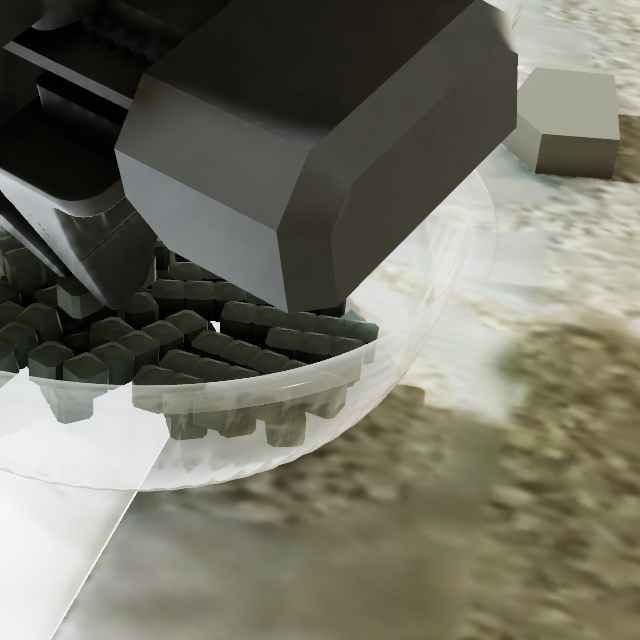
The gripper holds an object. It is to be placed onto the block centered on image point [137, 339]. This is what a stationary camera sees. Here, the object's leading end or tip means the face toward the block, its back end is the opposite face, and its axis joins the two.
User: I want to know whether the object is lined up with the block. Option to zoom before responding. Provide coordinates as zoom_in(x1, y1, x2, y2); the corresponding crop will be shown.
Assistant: zoom_in(0, 180, 330, 510)
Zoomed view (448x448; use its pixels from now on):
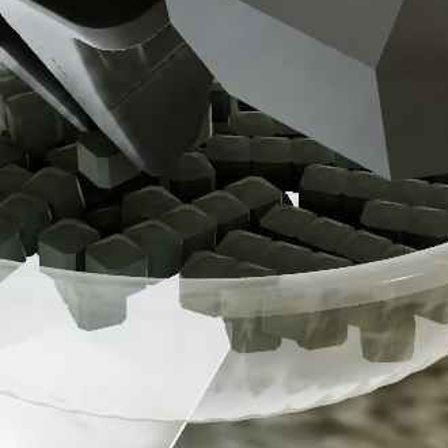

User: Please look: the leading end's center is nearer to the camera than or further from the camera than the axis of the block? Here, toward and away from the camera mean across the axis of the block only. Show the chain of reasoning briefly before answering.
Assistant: Leading end at (146, 151), block at (186, 217)
Gap along the axis ≈ 10.9 mm
Pushed straight on, it lands at (146, 204)
Its miss has a component of 11.6 px further from the camera
Scale that way ≈ 3.34 px/mm
Offset = 11.6 / 3.34 = 3.5 mm
So: Further

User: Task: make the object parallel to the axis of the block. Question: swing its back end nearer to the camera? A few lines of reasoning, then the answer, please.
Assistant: If it were straight, the object would be seen about 57° from end-on
It's seen about 52° from end-on
Its back end leans 57 - 52 = 5° nearer to the camera, so its leading end points further from the camera
So: No

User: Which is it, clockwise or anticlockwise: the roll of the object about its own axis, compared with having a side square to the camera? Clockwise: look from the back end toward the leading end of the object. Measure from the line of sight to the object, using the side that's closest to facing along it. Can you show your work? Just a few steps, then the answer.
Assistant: Across its leading end, its midline runs from (89, 178) to (201, 125)
Square to the camera, that would run from (76, 155) to (215, 147)
So it's rolled about 33° anticlockwise
So: Anticlockwise

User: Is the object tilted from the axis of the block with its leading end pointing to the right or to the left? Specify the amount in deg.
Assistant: 3 deg right

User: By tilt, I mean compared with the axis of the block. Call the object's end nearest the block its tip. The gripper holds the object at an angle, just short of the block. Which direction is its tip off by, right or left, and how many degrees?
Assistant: Right, 3 degrees

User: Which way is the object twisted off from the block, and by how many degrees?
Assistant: Clockwise, 2°

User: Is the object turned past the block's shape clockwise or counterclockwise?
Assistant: clockwise

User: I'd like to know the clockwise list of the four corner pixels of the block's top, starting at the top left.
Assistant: (80, 244), (255, 168), (287, 191), (111, 268)

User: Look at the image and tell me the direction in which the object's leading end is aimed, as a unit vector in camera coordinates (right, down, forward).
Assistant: [-0.04, 0.77, 0.64]
